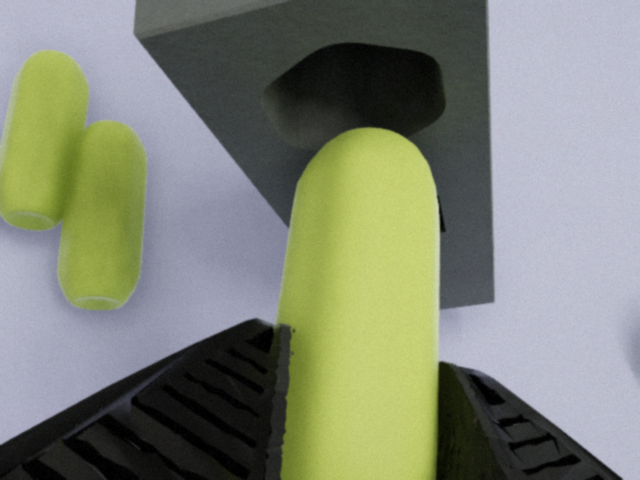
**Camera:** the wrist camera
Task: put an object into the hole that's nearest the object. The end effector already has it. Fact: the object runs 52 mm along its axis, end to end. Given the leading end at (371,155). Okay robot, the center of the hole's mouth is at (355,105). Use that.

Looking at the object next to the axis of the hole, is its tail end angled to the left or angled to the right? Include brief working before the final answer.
Leading end at (371,155)
30 mm back along its center line: (356,350)
If it were straight, that would be at (393,357)
The difference has a component of 36.1 px to the left
At about 8.0 px/mm, that's 36.1 / 8.0 = 4.5 mm
Its tail end leans asin(4.5 / 30) = 9° that way, so its leading end points to the right
Answer: left

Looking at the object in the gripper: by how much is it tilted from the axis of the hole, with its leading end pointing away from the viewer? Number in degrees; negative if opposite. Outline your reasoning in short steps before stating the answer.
If it were straight, the object would be seen about 59° from end-on
It's seen about 53° from end-on
Its tail end leans 59 - 53 = 6° toward the viewer, so its leading end points away from the viewer
Answer: 6

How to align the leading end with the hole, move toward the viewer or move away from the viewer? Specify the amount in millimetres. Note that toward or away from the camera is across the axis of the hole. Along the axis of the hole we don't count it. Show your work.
Leading end at (371,155), hole at (355,105)
Gap along the axis ≈ 3.1 mm
Pushed straight in, it lands at (369,137)
Its miss has a component of 33.0 px away from the viewer
Scale that way ≈ 3.98 px/mm
Offset = 33.0 / 3.98 = 8.3 mm
Answer: toward, 8.3 mm

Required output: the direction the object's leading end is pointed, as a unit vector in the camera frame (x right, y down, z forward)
[0.10, -0.87, 0.49]
